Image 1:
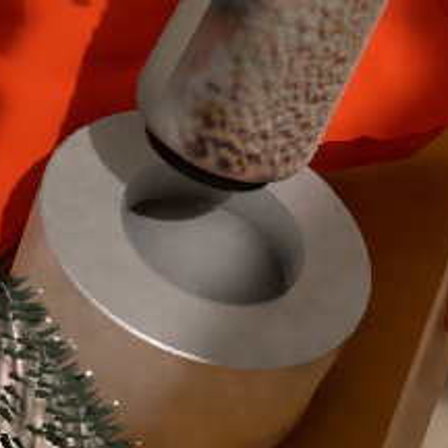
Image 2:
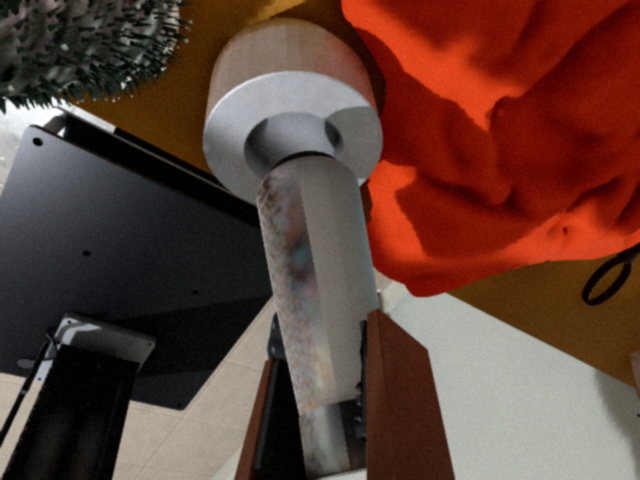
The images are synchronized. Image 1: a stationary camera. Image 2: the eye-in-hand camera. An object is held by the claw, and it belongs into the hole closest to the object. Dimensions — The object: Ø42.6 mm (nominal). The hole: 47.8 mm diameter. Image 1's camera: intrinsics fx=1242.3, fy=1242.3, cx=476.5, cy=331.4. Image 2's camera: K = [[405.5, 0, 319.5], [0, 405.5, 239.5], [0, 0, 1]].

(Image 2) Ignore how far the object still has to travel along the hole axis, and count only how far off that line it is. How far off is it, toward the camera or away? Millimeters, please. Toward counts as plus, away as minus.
+9 mm

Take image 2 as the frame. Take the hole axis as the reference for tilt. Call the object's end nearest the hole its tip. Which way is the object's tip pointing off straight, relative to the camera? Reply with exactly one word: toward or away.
toward

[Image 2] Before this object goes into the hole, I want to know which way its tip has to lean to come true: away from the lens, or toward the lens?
Away from the lens

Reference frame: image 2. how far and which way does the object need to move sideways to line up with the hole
4 mm left

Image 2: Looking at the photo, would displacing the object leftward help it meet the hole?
Yes

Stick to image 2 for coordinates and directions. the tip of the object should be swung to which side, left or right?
right

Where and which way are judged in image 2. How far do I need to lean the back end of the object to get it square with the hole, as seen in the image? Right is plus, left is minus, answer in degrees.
-4.9°
